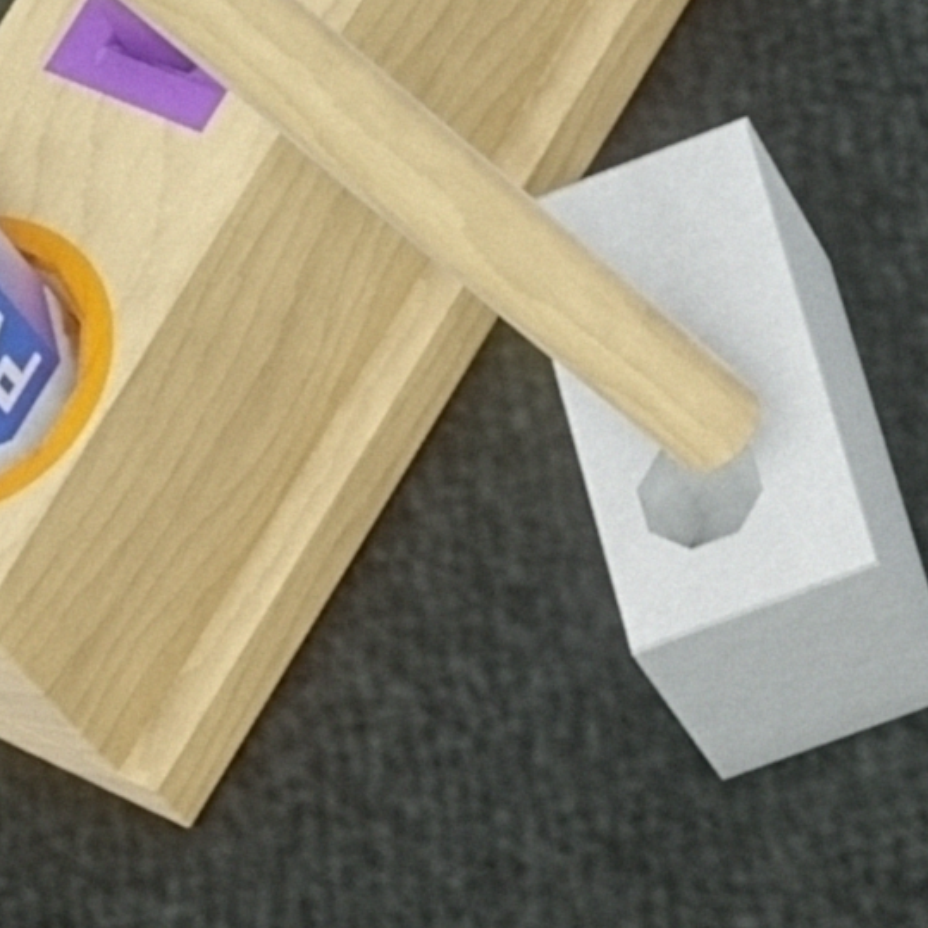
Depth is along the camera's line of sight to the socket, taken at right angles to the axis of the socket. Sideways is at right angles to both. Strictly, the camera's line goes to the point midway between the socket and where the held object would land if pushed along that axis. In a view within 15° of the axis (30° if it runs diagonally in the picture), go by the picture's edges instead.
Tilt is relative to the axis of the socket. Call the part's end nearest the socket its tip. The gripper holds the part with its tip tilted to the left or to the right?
The tip is tilted to the right.
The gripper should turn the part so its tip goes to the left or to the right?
So the tip goes to the left.
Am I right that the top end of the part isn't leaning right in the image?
Yes
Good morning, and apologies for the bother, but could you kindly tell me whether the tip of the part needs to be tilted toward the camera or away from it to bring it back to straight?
Away
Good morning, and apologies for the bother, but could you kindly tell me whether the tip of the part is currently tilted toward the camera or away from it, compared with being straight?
Toward
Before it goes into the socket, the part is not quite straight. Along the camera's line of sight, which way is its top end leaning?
Away from the camera
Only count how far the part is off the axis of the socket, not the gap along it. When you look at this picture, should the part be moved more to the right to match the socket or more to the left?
left
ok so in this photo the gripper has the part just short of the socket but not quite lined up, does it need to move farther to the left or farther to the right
farther to the left
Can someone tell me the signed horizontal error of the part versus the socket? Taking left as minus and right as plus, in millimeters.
+5.3 mm
